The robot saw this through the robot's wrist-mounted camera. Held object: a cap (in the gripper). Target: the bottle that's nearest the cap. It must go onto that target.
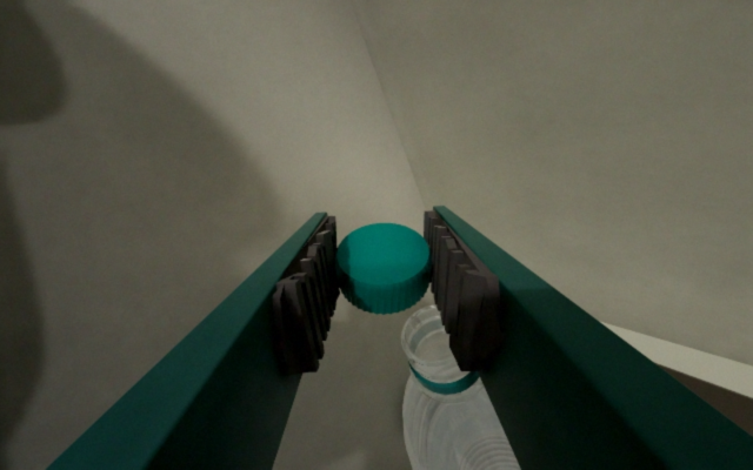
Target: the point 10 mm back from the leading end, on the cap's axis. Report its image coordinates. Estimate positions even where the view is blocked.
(382, 253)
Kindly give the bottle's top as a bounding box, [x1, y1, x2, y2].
[400, 303, 471, 365]
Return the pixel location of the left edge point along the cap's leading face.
(339, 285)
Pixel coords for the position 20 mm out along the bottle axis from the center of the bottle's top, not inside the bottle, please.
(416, 291)
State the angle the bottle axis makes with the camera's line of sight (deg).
42°
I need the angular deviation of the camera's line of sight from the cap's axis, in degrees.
42°
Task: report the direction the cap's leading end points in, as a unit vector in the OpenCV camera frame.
[0.06, 0.79, 0.61]
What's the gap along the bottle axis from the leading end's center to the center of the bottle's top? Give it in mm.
30 mm
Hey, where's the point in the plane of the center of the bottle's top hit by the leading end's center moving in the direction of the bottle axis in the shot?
(413, 332)
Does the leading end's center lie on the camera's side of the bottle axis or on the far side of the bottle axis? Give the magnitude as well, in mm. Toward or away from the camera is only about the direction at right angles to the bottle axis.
far side, 3 mm
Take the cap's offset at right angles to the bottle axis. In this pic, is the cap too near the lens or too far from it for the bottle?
Too far
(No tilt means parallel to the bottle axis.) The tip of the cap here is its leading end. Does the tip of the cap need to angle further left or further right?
Further right
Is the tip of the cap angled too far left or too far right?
Too far left
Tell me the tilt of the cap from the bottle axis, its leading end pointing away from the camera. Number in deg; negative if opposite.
+18
